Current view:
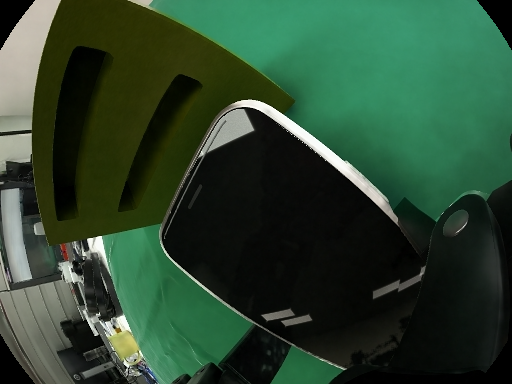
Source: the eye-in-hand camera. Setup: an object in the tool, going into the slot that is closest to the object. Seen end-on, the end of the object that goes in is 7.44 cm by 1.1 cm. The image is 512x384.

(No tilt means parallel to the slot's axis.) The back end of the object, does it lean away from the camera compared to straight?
Yes
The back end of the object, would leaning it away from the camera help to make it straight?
No
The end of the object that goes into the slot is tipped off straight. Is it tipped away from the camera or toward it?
toward
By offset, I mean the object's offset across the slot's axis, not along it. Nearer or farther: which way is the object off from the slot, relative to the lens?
Nearer
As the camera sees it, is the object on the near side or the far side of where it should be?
the near side
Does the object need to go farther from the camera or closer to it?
Farther from the camera, by 3.5 mm.
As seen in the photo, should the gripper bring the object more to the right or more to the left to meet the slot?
It should bring it more to the left.
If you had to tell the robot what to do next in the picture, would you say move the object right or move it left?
I'd say move it left.
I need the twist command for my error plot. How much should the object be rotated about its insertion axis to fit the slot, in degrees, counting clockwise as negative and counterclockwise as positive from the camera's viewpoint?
2°
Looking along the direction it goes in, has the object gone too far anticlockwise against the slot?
No
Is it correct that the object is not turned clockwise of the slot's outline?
No
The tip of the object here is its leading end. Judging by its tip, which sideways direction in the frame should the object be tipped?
Right
